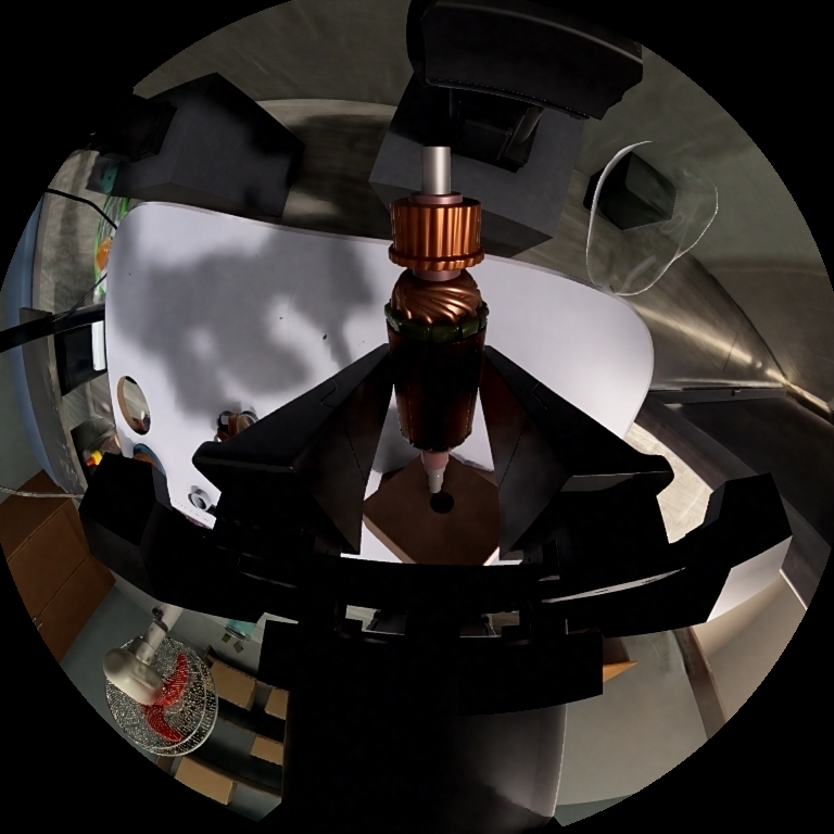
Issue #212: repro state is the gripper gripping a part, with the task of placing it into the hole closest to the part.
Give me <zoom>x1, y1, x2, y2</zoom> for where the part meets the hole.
<zoom>360, 440, 470, 550</zoom>
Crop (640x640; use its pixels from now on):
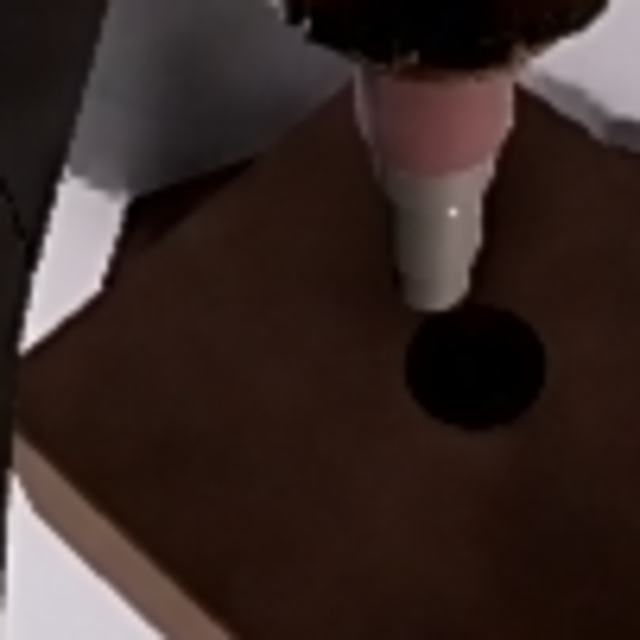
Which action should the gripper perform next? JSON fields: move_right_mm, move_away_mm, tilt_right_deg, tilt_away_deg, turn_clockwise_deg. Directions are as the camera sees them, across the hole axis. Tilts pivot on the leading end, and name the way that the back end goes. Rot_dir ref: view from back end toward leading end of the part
{"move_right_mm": 4.7, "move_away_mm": -8.4, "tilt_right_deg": -1, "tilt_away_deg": 4, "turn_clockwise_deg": 0}
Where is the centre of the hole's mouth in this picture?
(475, 365)
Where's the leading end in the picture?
(430, 281)
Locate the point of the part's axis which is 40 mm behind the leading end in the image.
(436, 69)
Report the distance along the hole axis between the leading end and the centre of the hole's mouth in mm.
3.2 mm
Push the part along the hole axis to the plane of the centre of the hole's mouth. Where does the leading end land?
(431, 296)
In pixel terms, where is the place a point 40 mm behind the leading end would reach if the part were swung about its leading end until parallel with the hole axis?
(426, 40)
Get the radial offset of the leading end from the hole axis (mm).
9.6 mm
